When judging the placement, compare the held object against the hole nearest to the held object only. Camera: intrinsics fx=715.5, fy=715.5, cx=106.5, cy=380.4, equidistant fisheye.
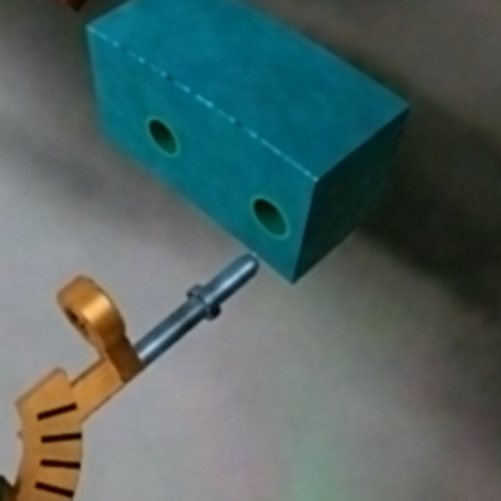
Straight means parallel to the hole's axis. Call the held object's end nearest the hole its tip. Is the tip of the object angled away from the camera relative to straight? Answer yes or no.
no

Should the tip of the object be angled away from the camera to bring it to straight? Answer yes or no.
yes

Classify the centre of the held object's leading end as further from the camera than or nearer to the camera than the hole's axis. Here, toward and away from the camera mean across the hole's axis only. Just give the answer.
nearer
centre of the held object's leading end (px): (254, 260)
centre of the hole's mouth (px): (269, 217)
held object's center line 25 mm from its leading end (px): (191, 313)
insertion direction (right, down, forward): [0.75, -0.62, 0.21]
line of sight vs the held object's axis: 66 degrees
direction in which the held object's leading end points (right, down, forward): [0.76, -0.64, 0.15]
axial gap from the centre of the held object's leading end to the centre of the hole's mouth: 1.5 cm
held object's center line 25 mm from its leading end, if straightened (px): (192, 311)
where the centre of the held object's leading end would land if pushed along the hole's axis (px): (287, 232)
